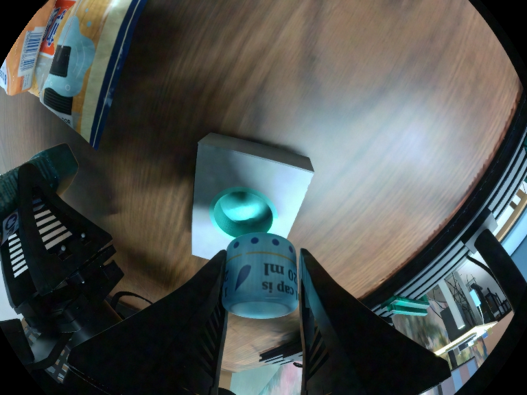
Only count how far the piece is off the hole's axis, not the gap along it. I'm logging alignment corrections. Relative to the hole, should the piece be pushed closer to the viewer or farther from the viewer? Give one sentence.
It should be pushed farther from the viewer.
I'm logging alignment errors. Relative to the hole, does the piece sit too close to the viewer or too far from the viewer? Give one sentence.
It sits too close to the viewer.
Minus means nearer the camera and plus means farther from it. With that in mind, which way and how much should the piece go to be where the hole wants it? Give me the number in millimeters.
+3.7 mm
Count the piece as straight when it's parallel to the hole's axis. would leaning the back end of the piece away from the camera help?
no
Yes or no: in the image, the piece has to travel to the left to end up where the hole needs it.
Yes
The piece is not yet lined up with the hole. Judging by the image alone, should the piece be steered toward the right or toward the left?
Toward the left
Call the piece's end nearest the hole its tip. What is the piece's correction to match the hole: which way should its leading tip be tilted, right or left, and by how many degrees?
Right, 5 degrees
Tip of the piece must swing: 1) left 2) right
2
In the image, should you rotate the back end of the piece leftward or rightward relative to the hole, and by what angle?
Leftward, 5°
